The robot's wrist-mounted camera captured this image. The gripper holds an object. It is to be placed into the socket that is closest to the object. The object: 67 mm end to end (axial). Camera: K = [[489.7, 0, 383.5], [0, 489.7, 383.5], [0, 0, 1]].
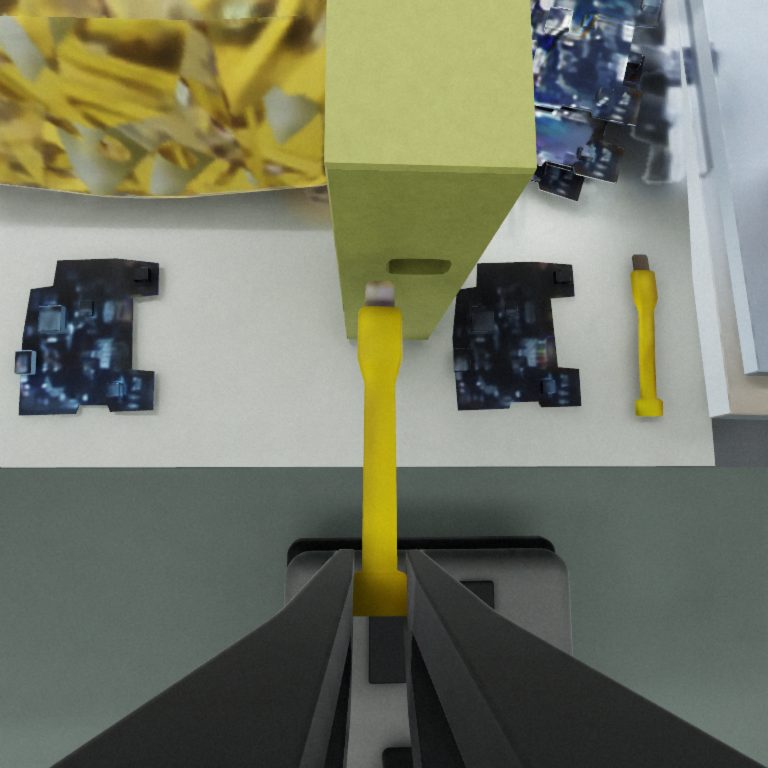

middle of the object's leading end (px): (380, 282)
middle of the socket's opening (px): (418, 267)
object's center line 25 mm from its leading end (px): (379, 388)
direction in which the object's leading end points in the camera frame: [0.00, -0.94, 0.35]
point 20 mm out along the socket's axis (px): (419, 350)
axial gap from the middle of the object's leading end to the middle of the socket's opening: 0.62 cm
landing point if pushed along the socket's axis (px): (380, 256)
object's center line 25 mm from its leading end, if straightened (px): (379, 394)

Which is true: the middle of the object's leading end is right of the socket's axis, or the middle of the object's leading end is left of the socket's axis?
left

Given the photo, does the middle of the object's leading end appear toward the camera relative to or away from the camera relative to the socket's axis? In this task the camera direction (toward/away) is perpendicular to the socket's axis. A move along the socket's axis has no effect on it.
toward

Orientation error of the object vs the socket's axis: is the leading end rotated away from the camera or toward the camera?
away

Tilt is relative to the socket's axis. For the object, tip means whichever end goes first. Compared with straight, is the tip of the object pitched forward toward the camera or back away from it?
The tip is pitched back away from the camera.
